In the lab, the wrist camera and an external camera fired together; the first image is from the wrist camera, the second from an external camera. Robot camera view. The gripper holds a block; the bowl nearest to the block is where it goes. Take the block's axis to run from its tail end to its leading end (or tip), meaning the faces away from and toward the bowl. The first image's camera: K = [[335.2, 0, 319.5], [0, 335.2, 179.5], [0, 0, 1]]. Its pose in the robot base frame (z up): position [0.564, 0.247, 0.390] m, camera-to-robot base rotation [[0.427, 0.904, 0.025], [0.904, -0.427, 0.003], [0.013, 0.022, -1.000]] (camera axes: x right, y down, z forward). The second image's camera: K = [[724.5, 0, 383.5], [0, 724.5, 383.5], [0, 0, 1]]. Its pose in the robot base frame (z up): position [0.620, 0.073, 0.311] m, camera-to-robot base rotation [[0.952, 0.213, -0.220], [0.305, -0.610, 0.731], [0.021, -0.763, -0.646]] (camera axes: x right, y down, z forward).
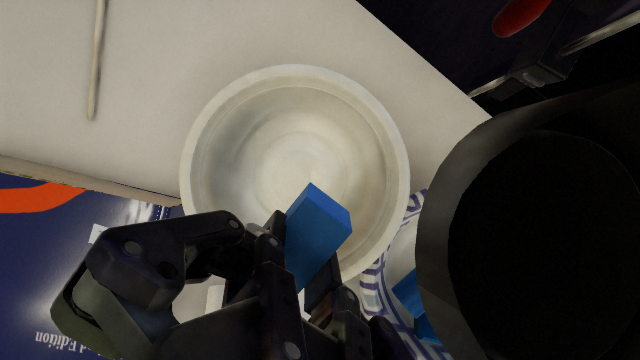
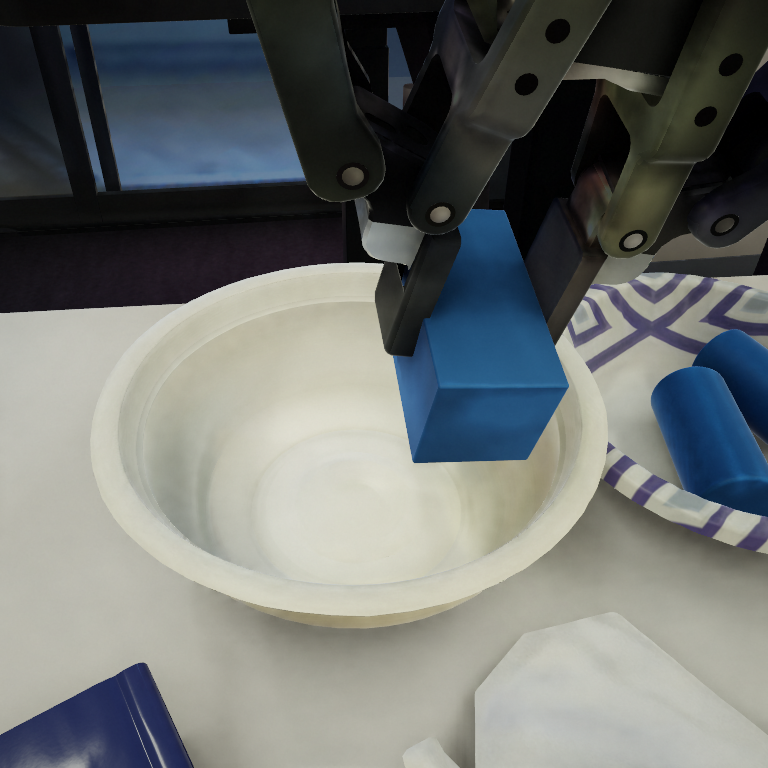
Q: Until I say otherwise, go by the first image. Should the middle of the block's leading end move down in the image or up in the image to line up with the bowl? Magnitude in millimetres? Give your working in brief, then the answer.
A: Leading end at (299, 234), bowl at (294, 179)
Gap along the axis ≈ 25.5 mm
Pushed straight in, it lands at (300, 227)
Its miss has a component of 47.6 px down in the image
Scale that way ≈ 1.48 px/mm
Offset = 47.6 / 1.48 = 32.2 mm
Answer: up, 32.2 mm
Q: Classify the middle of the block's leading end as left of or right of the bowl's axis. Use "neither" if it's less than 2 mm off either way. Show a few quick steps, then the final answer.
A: Leading end at (299, 234), bowl at (294, 179)
Gap along the axis ≈ 25.5 mm
Pushed straight in, it lands at (300, 227)
Its miss has a component of 6.3 px right
Scale that way ≈ 1.48 px/mm
Offset = 6.3 / 1.48 = 4.3 mm
Answer: right
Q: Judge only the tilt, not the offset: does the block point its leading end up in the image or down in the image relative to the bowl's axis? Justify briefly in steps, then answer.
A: Leading end at (299, 234)
20 mm back along its center line: (295, 249)
If it were straight, that would be at (297, 240)
The difference has a component of 8.3 px down in the image
At about 1.84 px/mm, that's 8.3 / 1.84 = 4.5 mm
Its tail end leans asin(4.5 / 20) = 13° that way, so its leading end points up in the image
Answer: up
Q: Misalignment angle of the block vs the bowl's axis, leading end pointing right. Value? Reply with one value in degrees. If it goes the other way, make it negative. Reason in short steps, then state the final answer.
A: Leading end at (299, 234)
20 mm back along its center line: (295, 249)
If it were straight, that would be at (297, 240)
The difference has a component of 1.6 px left
At about 1.85 px/mm, that's 1.6 / 1.85 = 0.9 mm
Its tail end leans asin(0.9 / 20) = 3° that way, so its leading end points right
Answer: 3
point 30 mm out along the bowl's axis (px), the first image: (291, 180)
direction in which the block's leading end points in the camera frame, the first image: [0.03, -0.25, 0.97]
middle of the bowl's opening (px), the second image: (352, 392)
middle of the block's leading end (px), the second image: (447, 367)
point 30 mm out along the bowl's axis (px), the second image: (351, 312)
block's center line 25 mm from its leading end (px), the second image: (471, 301)
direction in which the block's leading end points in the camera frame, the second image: [-0.16, 0.62, 0.77]
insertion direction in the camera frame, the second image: [-0.02, 0.76, 0.65]
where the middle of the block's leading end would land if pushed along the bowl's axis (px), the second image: (441, 436)
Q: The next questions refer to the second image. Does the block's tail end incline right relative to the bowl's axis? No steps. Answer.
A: yes
